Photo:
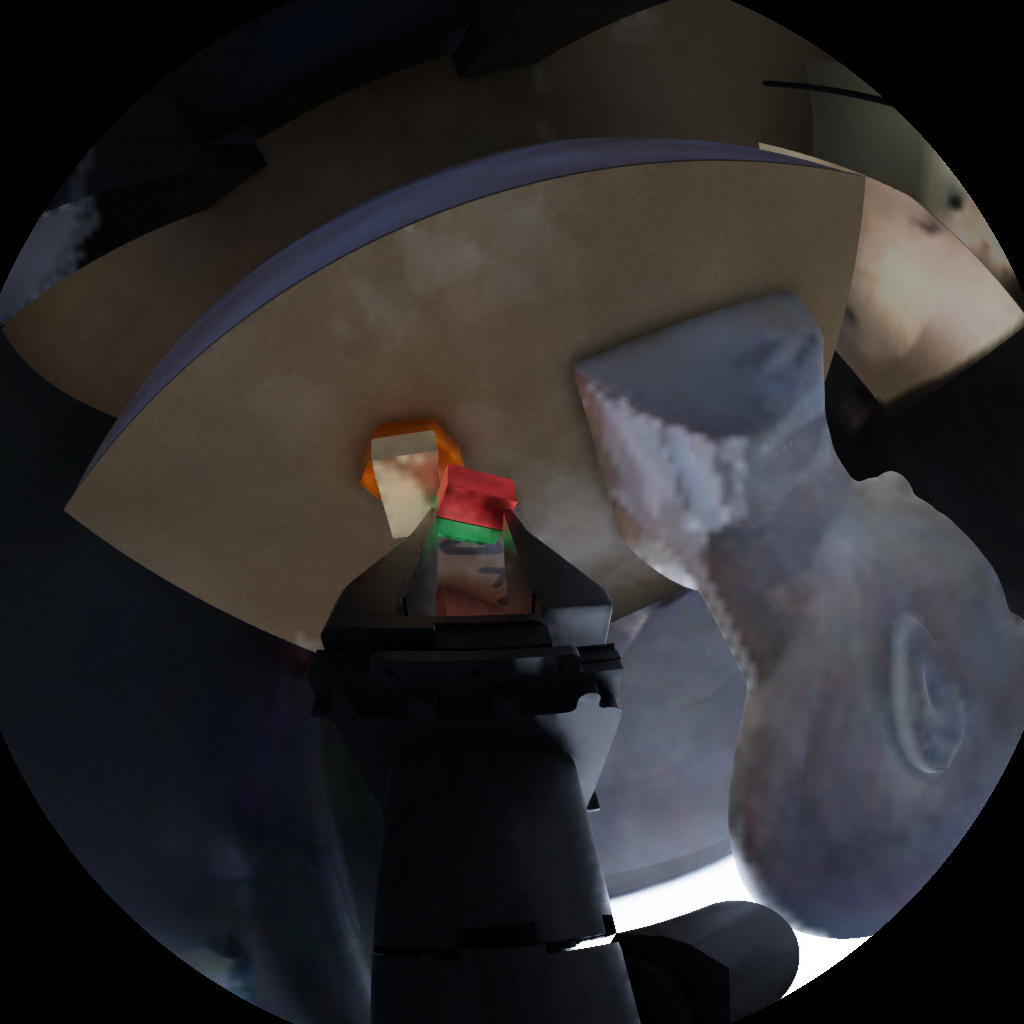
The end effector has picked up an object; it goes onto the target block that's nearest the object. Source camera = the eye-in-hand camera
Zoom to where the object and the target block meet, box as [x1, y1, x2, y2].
[330, 330, 660, 660]
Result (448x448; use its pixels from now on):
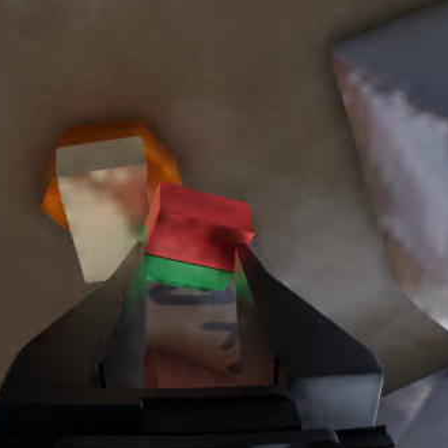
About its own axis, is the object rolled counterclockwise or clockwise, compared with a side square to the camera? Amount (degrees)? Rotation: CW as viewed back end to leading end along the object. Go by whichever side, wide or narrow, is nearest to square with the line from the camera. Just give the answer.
clockwise, 21°
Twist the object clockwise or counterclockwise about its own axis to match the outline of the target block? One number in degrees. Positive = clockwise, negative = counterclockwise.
-20
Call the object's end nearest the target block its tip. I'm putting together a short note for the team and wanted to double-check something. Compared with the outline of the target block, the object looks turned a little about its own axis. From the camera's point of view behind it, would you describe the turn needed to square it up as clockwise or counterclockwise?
Counterclockwise
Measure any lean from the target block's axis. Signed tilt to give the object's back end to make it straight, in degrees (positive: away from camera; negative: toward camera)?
+10°
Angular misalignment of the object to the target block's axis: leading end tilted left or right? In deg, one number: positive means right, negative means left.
8
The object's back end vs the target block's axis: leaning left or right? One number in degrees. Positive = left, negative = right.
8
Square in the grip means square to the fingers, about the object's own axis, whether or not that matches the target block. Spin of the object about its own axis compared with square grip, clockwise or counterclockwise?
clockwise
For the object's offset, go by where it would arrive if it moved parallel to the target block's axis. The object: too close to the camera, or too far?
Too close
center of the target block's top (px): [111, 231]
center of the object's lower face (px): [192, 223]
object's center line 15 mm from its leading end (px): [194, 252]
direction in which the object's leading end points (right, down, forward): [-0.12, -0.67, 0.74]
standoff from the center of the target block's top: 5 mm
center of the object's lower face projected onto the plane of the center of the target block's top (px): [189, 213]
